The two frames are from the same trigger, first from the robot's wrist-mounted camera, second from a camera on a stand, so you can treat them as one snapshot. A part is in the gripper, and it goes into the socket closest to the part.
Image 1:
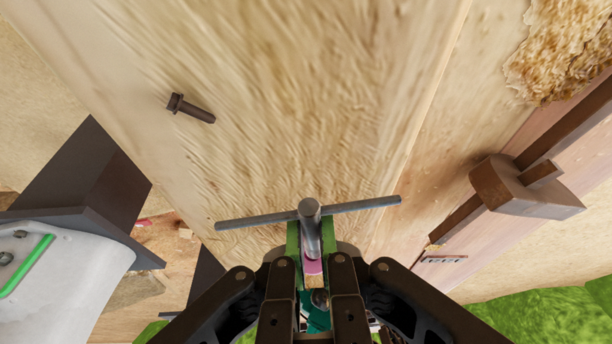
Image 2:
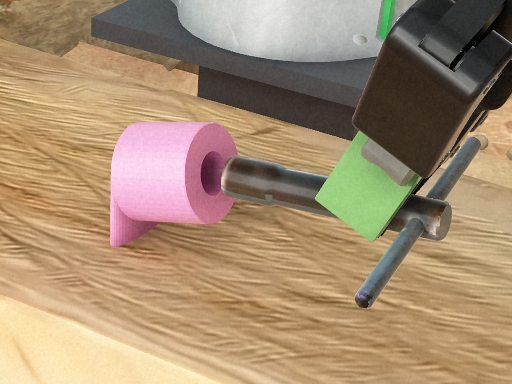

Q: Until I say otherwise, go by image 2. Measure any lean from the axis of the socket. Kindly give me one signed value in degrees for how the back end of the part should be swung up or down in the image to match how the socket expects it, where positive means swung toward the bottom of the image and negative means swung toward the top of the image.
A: -9°
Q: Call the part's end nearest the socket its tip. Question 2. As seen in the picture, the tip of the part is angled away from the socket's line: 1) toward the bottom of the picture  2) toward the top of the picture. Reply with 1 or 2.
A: 2
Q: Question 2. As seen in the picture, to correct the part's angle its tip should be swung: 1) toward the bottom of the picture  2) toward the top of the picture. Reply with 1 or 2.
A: 1
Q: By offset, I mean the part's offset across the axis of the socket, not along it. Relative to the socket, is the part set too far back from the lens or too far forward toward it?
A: Too far forward toward the lens, 1.7 mm.
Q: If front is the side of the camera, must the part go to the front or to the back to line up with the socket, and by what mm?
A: To the back, 1.7 mm.
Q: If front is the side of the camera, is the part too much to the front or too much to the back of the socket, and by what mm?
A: Too much to the front, 1.7 mm.
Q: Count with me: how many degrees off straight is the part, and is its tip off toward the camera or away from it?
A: 5 degrees, toward the camera.
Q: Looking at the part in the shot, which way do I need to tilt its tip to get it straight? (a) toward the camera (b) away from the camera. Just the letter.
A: b
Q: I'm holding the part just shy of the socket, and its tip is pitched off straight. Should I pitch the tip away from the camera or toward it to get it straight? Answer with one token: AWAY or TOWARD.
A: AWAY
